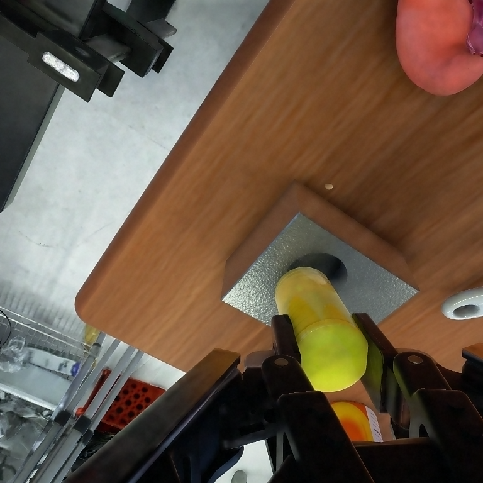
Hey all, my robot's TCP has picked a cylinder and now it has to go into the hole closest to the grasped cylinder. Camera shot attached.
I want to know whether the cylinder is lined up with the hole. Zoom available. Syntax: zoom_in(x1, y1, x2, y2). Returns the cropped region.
zoom_in(130, 193, 420, 483)
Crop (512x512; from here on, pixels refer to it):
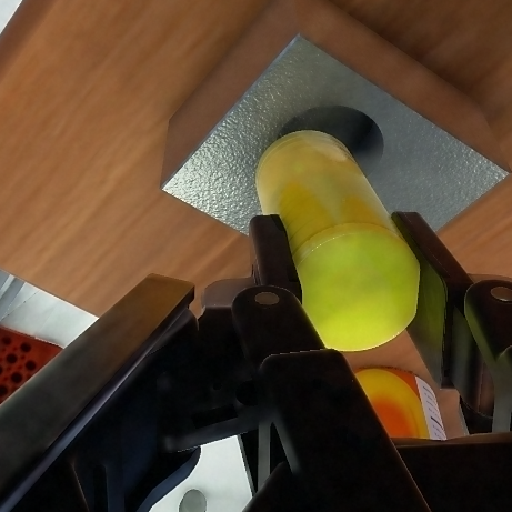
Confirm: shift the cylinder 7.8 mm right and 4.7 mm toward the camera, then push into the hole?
No. Swing the cylinder's rear end 8° left and 16° away from the camera, pivoting on its leading end. Then make that move, and slide it straight in.
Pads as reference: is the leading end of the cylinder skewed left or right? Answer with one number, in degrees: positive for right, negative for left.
-1
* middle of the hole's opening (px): [328, 149]
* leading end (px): [305, 176]
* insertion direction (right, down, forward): [0.05, -0.55, 0.83]
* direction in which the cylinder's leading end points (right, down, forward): [-0.03, -0.28, 0.96]
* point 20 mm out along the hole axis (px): [336, 196]
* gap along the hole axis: 5.2 mm
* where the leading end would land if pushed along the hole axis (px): [303, 165]
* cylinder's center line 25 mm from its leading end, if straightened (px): [312, 239]
